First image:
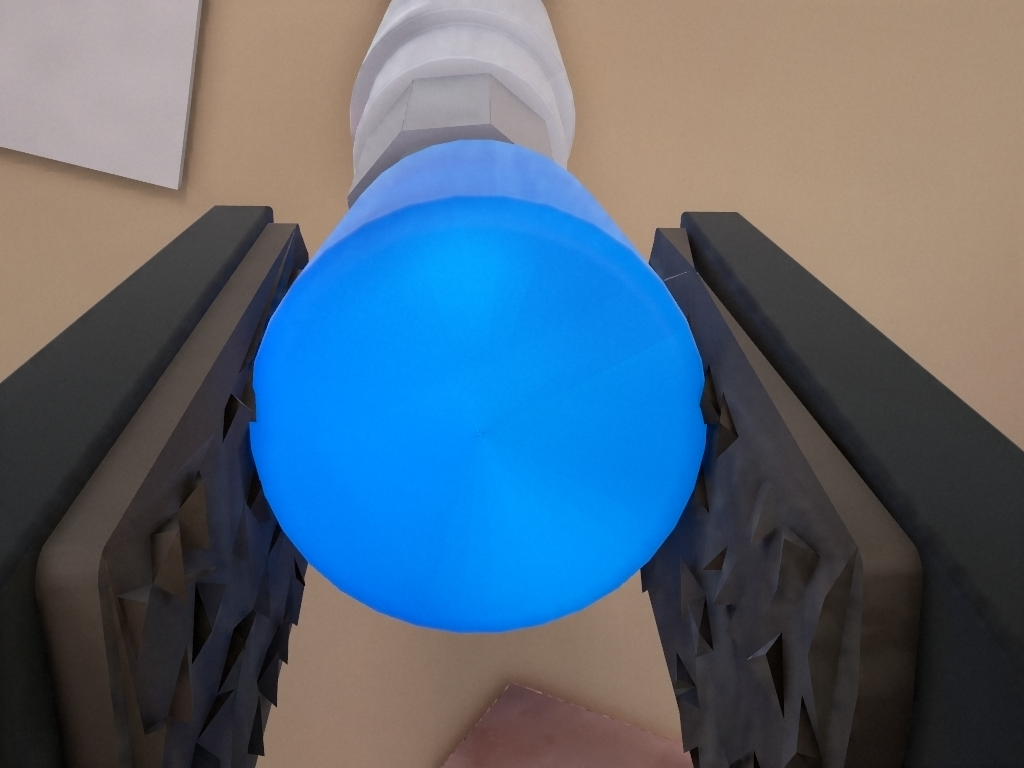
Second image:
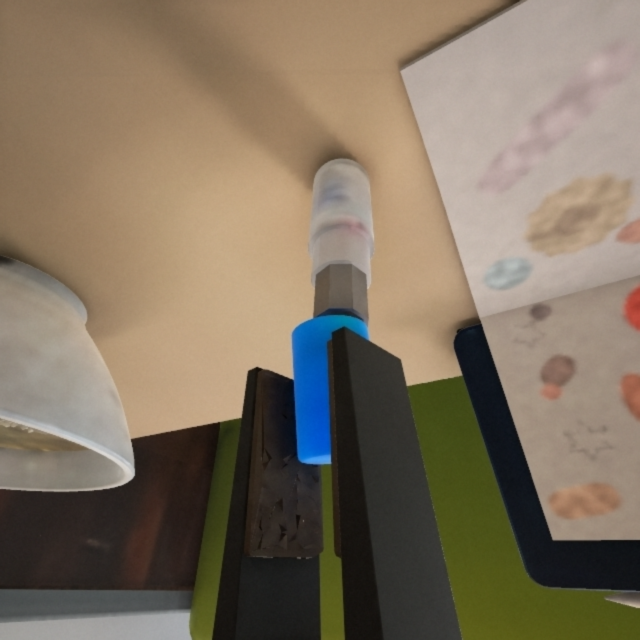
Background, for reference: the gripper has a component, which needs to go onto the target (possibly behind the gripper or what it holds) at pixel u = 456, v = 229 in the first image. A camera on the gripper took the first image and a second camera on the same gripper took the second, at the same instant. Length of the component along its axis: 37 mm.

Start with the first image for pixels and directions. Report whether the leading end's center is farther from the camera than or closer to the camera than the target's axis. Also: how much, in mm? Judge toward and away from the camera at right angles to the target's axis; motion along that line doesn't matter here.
3.4 mm farther
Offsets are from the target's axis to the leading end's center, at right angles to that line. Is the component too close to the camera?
No.
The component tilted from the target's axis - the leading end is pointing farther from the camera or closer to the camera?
Farther
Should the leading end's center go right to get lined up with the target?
No
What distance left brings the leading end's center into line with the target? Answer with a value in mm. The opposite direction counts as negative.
+1.9
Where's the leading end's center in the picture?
(477, 286)
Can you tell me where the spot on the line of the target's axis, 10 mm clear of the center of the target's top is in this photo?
(453, 274)
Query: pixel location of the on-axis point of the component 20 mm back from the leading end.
(478, 348)
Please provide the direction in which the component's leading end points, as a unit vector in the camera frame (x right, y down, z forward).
[-0.03, -0.29, 0.96]
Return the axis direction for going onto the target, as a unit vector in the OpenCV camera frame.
[-0.02, -0.46, 0.89]
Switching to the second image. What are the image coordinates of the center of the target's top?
(340, 325)
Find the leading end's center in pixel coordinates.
(329, 333)
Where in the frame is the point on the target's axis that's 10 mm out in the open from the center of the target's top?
(340, 351)
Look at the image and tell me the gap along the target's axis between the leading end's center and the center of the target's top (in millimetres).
4.2
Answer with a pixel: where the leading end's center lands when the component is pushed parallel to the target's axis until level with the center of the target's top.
(329, 322)
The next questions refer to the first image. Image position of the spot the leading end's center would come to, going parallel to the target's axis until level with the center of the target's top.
(477, 267)
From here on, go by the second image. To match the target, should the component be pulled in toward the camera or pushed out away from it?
Pushed out
